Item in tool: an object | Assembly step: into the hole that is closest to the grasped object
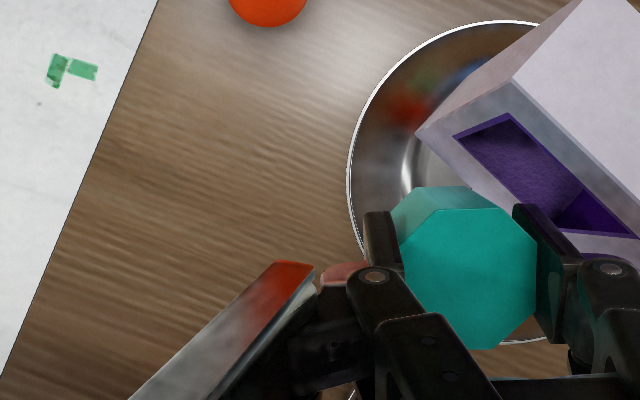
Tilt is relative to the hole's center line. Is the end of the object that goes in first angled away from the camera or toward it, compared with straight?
toward

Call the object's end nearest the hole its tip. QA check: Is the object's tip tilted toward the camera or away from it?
The tip is tilted 10° toward the camera.

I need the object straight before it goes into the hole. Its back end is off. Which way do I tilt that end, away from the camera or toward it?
Toward the camera.

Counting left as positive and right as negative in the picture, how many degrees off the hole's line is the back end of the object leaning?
4°

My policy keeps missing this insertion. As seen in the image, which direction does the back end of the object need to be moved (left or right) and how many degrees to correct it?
Right, 4 degrees

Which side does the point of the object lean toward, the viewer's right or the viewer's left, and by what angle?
The viewer's right, 4°
